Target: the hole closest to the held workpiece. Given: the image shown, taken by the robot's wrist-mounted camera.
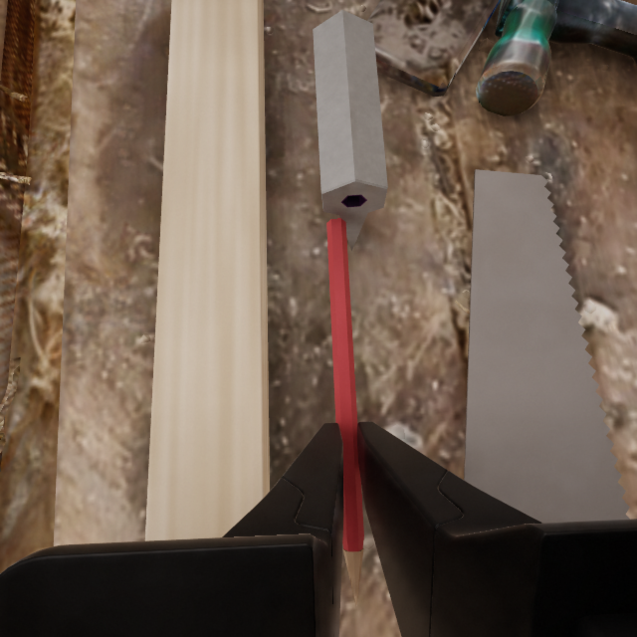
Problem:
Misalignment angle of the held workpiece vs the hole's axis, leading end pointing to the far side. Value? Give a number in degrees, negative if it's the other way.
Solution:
1

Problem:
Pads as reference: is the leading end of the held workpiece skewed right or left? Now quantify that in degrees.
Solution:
0°

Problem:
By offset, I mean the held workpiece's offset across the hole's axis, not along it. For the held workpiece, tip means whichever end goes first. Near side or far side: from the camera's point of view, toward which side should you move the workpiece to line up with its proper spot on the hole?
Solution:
Near side

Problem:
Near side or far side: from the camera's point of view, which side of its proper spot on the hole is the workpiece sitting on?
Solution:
Far side
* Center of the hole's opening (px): (354, 201)
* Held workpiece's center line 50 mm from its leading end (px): (344, 384)
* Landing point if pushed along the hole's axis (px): (335, 215)
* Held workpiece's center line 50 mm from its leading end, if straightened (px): (345, 384)
